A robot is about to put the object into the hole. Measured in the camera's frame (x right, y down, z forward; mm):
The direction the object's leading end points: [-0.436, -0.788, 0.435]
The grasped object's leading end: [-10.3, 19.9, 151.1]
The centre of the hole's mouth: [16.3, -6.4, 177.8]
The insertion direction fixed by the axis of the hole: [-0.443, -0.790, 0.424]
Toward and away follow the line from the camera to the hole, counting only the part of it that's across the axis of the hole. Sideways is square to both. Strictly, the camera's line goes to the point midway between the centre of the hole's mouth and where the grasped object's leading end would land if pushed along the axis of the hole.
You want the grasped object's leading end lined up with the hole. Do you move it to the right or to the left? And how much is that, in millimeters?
Right, 36.1 mm
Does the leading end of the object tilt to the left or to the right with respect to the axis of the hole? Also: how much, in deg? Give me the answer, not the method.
0 degrees
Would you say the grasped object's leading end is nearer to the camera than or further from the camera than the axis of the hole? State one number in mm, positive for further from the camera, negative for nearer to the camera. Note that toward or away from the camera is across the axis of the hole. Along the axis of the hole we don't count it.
-19.8
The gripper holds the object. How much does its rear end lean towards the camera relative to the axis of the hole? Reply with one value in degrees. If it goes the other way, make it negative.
1
